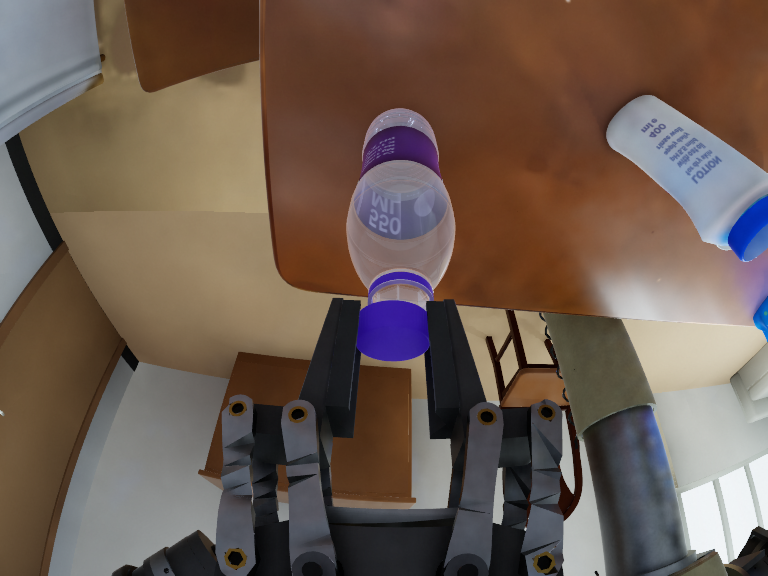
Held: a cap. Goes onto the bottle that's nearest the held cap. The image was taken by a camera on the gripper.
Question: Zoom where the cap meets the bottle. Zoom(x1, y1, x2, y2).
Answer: zoom(330, 240, 480, 390)
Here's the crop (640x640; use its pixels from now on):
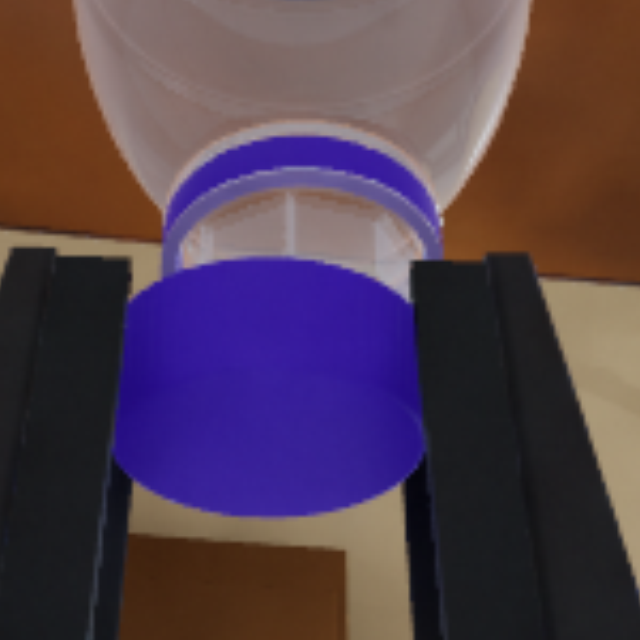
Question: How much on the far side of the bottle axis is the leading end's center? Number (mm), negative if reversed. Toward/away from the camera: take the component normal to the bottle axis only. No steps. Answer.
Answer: -3.6
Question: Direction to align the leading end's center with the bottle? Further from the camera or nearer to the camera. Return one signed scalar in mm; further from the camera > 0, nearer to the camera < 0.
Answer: 3.6
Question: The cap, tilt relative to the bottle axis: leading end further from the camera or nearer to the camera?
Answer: Nearer
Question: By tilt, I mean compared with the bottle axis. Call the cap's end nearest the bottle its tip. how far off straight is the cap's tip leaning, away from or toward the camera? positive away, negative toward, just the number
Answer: -6°
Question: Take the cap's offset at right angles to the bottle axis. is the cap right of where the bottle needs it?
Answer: no
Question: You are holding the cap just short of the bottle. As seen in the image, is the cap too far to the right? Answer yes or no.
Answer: No
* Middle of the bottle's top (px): (301, 338)
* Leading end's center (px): (268, 350)
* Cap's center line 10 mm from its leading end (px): (268, 435)
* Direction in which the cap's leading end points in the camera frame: [0.02, -0.78, 0.62]
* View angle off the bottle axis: 50 deg
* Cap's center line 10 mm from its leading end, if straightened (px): (266, 429)
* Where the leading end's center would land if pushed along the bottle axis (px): (269, 315)
